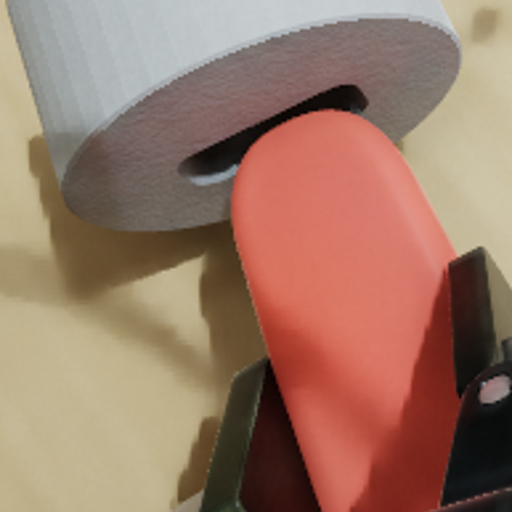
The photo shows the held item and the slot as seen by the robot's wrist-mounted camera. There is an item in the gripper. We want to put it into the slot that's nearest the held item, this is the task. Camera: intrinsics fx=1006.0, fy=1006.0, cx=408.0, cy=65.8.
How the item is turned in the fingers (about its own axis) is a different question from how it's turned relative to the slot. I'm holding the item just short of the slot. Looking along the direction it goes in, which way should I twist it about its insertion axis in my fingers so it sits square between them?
Counterclockwise

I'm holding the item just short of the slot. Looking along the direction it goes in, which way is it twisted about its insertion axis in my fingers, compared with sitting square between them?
Clockwise

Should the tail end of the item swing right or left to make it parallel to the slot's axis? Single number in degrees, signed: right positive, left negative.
0

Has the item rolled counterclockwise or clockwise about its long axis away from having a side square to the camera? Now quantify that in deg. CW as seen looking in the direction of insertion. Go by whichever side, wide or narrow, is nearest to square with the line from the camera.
Counterclockwise, 10°

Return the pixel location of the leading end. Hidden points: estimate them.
x=294, y=130

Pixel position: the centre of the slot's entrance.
x=274, y=136

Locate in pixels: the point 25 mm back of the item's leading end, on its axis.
x=342, y=246

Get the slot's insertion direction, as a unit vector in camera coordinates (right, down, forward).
[-0.39, -0.84, 0.38]

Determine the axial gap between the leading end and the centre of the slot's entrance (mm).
0.5 mm

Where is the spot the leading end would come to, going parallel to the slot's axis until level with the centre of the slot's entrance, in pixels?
x=293, y=128

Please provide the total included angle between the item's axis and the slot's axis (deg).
1°
